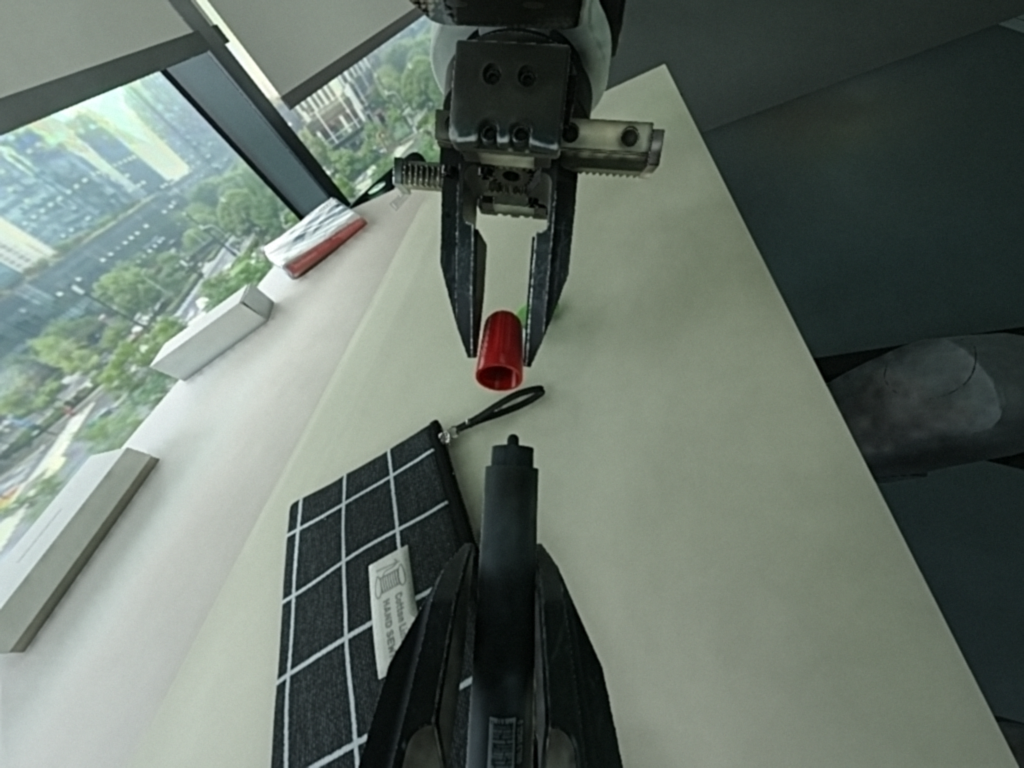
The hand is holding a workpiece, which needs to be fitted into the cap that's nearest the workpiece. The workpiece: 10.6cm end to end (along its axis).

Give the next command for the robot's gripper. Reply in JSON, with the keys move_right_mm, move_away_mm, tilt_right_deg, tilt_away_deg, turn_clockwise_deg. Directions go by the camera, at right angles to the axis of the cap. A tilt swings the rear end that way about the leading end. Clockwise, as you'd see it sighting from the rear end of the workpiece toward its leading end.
{"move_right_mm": -6.9, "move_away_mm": -0.1, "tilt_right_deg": -1, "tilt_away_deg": -15, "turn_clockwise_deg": 0}

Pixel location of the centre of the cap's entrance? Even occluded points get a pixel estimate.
(499, 378)

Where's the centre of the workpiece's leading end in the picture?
(513, 433)

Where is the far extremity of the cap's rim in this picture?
(498, 389)

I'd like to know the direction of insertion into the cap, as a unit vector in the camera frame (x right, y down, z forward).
[0.05, -0.82, 0.57]

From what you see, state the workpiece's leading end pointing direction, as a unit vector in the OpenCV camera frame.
[0.04, -0.94, 0.33]

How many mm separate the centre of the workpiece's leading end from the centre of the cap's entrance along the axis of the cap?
24.3 mm

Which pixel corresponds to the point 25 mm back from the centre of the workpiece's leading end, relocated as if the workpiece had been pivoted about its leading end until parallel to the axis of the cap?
(509, 503)

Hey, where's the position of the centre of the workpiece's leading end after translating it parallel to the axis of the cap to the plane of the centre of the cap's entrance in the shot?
(515, 379)
